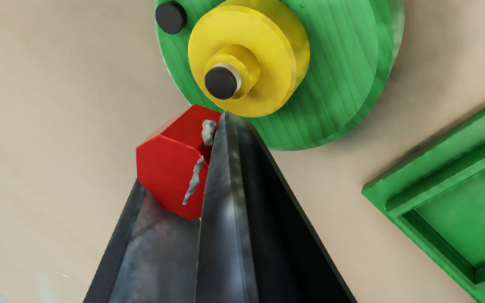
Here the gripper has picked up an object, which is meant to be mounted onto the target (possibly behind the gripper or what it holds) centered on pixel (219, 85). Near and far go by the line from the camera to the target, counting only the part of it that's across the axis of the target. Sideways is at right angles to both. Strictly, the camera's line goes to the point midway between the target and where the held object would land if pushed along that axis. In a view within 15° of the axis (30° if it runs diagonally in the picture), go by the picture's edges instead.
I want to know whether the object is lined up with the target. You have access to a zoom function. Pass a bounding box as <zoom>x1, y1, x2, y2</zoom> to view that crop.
<zoom>130, 60, 300, 230</zoom>
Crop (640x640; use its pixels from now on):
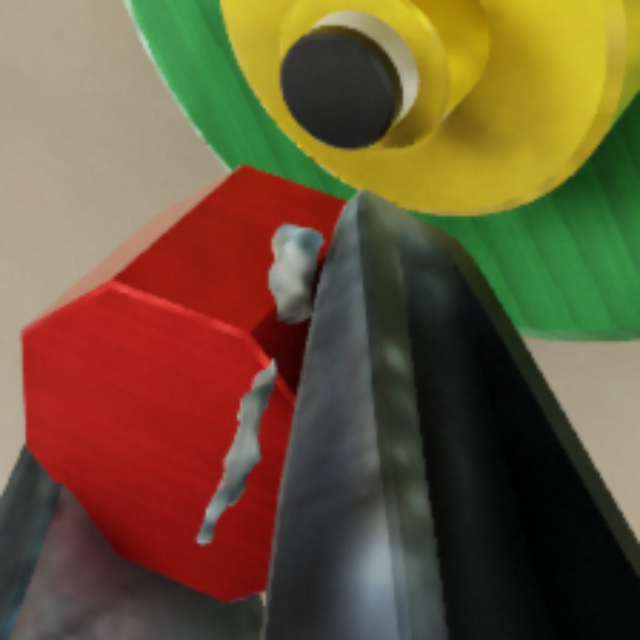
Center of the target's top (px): (334, 94)
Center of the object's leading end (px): (297, 319)
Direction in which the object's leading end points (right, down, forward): [0.42, -0.51, 0.75]
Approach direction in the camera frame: [0.40, -0.53, 0.75]
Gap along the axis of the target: 8.9 mm
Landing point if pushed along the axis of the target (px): (360, 248)
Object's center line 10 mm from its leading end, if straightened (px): (217, 409)

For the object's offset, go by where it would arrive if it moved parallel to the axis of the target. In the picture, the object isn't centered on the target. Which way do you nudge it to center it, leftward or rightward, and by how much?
Leftward, 8.0 mm

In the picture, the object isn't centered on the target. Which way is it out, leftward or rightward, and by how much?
Rightward, 8.0 mm

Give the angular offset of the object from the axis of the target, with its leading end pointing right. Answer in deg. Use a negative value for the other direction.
1

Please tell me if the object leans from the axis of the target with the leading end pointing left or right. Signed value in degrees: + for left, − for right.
-1

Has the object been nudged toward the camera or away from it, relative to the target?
Away from it

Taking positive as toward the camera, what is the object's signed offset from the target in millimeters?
-7.6 mm
